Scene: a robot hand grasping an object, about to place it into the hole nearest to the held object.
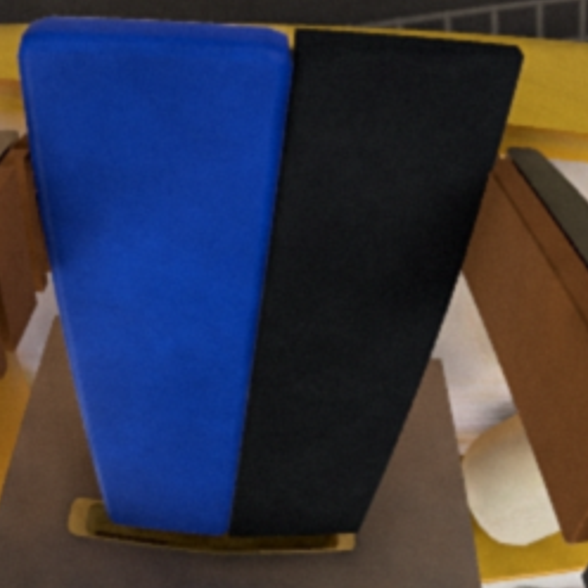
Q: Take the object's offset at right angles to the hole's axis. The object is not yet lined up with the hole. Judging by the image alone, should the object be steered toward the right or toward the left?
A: Toward the left
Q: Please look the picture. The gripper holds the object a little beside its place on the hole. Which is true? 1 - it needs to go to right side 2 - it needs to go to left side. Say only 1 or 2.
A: 2
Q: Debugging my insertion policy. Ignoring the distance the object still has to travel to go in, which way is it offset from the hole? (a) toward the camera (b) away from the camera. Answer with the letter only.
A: b
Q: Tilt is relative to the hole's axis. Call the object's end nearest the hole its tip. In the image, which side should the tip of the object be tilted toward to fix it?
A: Left
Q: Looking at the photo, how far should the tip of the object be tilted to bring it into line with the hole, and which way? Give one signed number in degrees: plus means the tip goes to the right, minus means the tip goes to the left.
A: -4°
